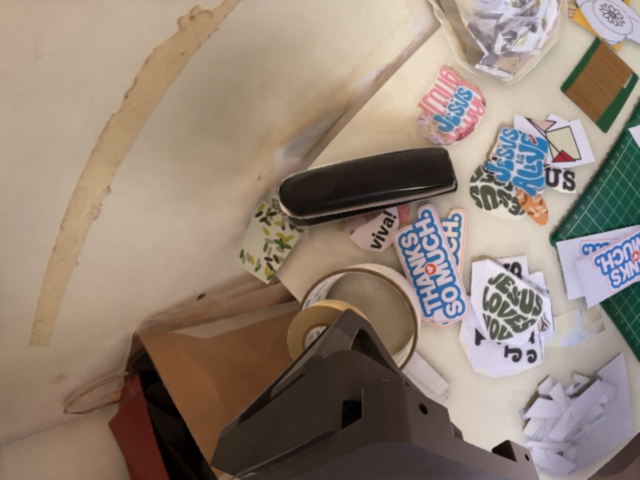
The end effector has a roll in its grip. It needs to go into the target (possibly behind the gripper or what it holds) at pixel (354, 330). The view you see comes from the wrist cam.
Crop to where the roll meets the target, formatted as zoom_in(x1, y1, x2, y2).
zoom_in(260, 210, 480, 430)
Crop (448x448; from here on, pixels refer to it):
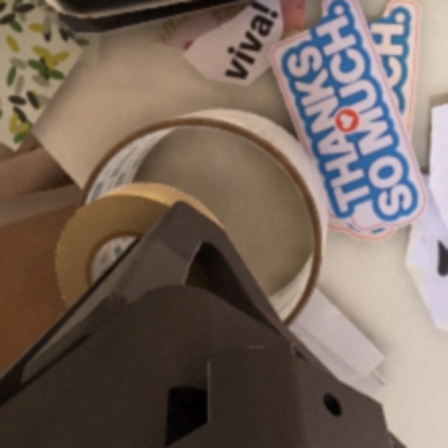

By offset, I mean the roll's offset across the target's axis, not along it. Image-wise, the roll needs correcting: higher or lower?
Lower

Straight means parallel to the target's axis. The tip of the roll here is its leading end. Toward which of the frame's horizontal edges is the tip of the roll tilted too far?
Toward the top edge

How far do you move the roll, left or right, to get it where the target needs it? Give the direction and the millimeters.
3.2 mm right

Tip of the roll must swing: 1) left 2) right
1

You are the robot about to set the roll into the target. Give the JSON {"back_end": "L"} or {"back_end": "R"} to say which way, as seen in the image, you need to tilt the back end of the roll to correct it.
{"back_end": "R"}
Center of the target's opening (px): (192, 246)
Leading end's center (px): (153, 265)
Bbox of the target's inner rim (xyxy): [82, 127, 313, 355]
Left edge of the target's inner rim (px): (81, 236)
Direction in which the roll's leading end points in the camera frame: [0.44, -0.08, 0.89]
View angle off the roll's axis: 32 degrees
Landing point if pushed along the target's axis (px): (182, 238)
